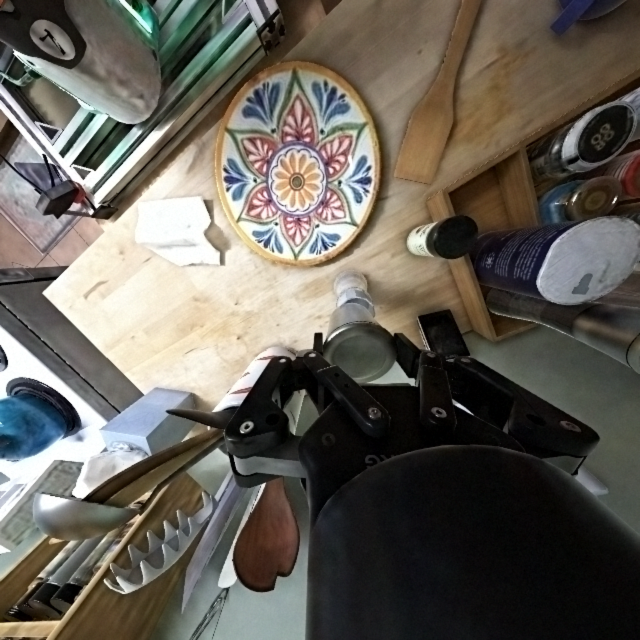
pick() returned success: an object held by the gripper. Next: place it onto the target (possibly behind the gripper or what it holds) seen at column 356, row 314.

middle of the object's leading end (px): (350, 322)
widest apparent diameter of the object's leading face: 43 px
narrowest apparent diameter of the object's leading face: 36 px
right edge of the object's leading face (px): (371, 318)
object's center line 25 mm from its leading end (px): (353, 333)
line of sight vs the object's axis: 30.1°
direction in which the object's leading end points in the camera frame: [0.02, -0.48, 0.88]
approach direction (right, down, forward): [0.11, -0.35, 0.93]
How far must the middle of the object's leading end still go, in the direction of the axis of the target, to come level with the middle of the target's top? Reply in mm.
Hard to tell from this far: roughly 0 to 20 mm. A closer look would help.
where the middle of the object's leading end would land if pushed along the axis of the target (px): (349, 320)
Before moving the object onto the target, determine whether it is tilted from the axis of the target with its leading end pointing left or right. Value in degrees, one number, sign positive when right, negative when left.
-3.3
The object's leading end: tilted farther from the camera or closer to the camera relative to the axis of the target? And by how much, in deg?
8.6° closer
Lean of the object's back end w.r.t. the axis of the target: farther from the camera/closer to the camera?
farther
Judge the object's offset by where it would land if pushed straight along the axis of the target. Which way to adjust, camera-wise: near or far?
Near.
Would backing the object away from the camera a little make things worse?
Yes
